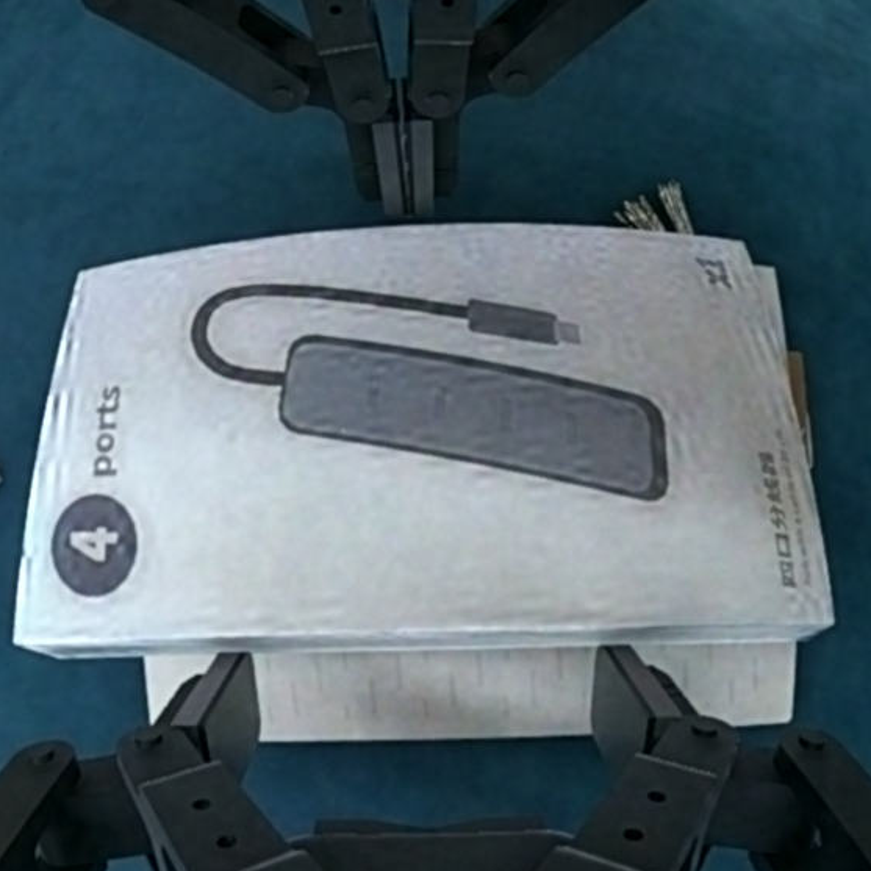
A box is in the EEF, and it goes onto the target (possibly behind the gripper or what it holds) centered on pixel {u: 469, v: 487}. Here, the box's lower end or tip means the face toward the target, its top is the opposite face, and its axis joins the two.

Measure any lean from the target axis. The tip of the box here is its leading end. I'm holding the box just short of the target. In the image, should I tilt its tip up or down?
Up
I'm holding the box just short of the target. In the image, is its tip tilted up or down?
Down
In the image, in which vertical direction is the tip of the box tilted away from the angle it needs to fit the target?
Down
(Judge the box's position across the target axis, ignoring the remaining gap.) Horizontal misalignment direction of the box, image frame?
left
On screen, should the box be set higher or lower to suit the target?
lower
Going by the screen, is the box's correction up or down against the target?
The correction is down on the screen.
